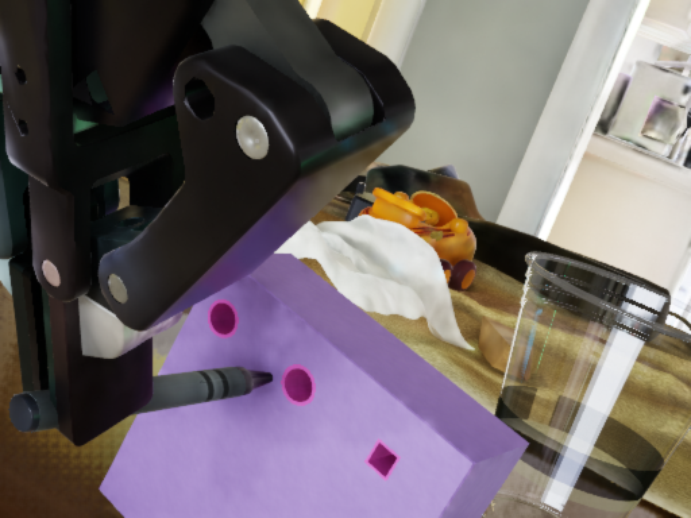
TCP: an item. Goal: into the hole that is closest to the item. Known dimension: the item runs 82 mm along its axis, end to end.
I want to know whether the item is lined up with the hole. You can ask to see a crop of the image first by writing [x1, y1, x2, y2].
[190, 310, 360, 480]
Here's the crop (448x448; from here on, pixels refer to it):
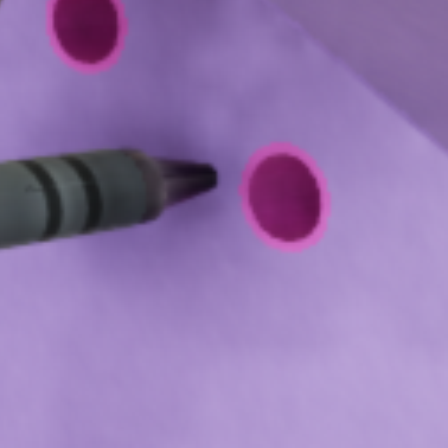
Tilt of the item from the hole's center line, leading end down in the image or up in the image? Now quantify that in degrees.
up, 1 degree
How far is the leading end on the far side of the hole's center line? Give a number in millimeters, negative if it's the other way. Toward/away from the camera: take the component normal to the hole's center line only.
9
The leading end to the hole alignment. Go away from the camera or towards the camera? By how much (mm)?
towards, 9 mm
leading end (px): (210, 176)
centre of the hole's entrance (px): (284, 198)
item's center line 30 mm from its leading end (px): (9, 208)
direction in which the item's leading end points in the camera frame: [0.55, 0.00, 0.83]
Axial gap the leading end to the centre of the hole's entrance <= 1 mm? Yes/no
yes
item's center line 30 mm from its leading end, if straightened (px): (14, 203)
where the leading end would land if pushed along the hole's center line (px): (211, 175)
